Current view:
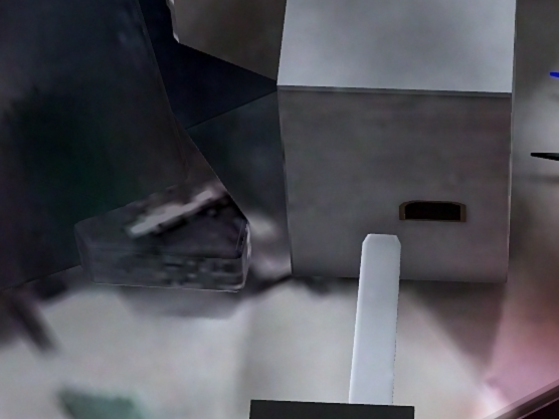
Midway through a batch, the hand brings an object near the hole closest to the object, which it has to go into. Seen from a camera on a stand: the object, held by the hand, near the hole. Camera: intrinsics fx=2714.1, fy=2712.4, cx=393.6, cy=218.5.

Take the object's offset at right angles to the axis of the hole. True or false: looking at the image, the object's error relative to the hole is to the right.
False
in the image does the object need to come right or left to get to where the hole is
right
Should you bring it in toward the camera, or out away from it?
Out away from it
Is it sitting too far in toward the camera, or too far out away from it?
Too far in toward the camera
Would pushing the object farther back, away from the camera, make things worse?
No
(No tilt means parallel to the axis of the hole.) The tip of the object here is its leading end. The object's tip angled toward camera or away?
toward
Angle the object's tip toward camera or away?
away
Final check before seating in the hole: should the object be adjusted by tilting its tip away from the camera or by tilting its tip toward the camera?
It should be adjusted by tilting its tip 16.4° away from the camera.
